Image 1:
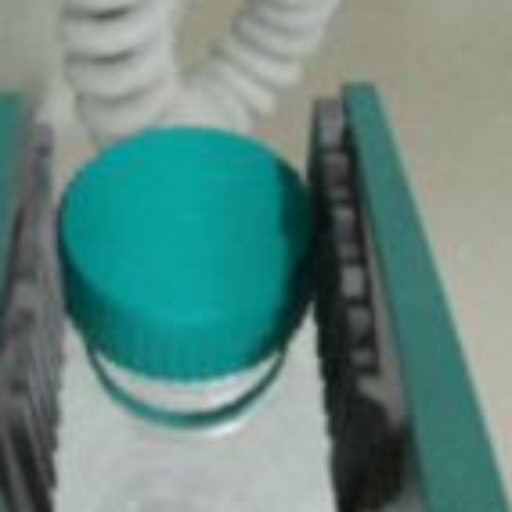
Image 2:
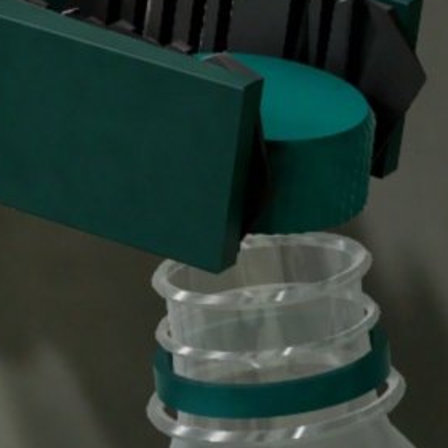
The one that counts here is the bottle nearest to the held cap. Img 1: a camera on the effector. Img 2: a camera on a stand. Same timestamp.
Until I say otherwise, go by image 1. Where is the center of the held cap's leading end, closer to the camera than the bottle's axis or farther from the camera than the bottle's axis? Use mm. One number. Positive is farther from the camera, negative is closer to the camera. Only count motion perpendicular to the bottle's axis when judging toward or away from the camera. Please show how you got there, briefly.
Image 1: leading end at (187, 275), bottle at (187, 293)
Image 2: leading end at (240, 184), bottle at (260, 262)
Let g be the gap along the axis, d the offset away from image 1's camera, and s the offset to the right in image 1
s ≈ -0.1 mm
In image 1 it looks 2.2 mm out along the axis: 0.38 g + 0.92 d = 2.2
In image 2 it looks 10.1 mm out along the axis: 0.96 g - 0.17 d - 0.24 s = 10.1
Solving: g = 10.2 mm, d = -1.8 mm
Answer: -1.8
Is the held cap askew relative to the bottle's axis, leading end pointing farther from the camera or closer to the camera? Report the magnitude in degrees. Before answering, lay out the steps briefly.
If it were straight, the held cap would be seen about 24° from end-on
It's seen about 38° from end-on
Its top leans 38 - 24 = 14° farther from the camera, so its leading end points closer to the camera
Answer: closer, 14°
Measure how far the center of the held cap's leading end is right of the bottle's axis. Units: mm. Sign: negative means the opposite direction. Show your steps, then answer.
Leading end at (187, 275), bottle at (187, 293)
Gap along the axis ≈ 10.2 mm
Pushed straight on, it lands at (186, 305)
Its miss has a component of 1.0 px left
Scale that way ≈ 7.48 px/mm
Offset = 1.0 / 7.48 = 0.1 mm
Answer: -0.1
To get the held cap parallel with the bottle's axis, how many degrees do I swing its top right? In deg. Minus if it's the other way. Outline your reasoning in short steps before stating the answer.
Leading end at (187, 275)
10 mm back along its center line: (187, 224)
If it were straight, that would be at (188, 241)
The difference has a component of 1.9 px left
At about 8.56 px/mm, that's 1.9 / 8.56 = 0.2 mm
Its top leans asin(0.2 / 10) = 1° that way, so its leading end points right
Answer: 1
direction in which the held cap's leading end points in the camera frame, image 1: [-0.01, 0.72, 0.70]
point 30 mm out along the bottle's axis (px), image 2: (234, 32)
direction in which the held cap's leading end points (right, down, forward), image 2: [-0.09, 0.92, 0.38]
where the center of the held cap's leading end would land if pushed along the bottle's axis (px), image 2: (249, 261)
